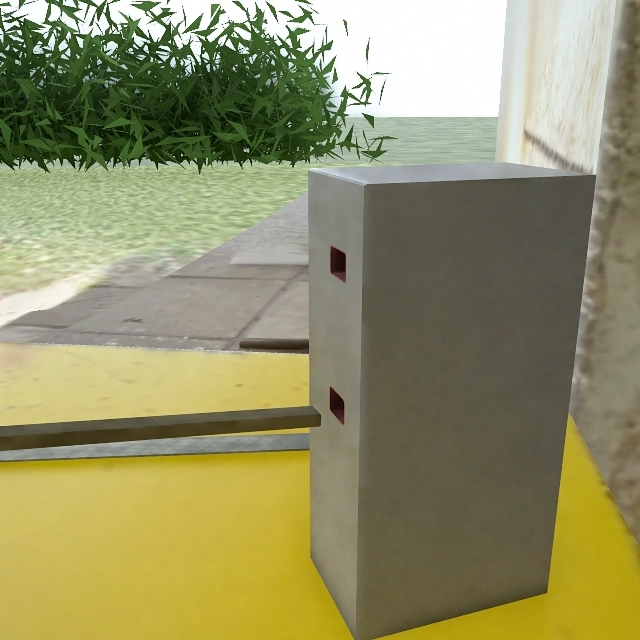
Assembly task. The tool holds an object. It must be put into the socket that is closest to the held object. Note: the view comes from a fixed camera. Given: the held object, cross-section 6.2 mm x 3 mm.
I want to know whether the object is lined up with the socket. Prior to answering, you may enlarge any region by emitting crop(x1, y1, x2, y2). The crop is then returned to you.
crop(170, 290, 400, 520)
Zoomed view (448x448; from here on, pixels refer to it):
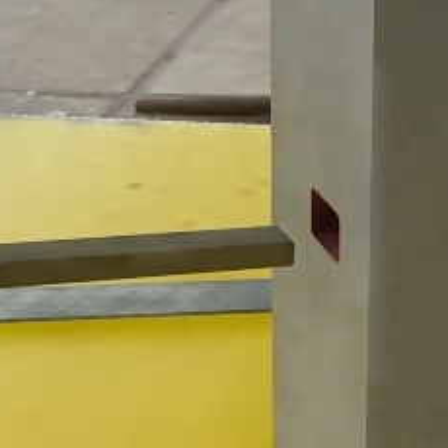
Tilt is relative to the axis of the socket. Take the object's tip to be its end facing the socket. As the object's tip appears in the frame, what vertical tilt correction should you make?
Tip tilted up
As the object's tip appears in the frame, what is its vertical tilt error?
Tip tilted down
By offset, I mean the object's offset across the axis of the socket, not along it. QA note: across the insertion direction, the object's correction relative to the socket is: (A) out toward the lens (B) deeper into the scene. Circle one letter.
B
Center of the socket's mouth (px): (324, 224)
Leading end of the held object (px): (286, 245)
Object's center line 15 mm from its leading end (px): (159, 254)
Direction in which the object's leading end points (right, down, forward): [0.94, -0.02, 0.34]
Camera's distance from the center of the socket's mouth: 16.1 cm
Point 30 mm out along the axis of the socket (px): (73, 262)
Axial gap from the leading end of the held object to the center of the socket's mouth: 6.0 mm
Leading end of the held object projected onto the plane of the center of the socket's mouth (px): (335, 238)
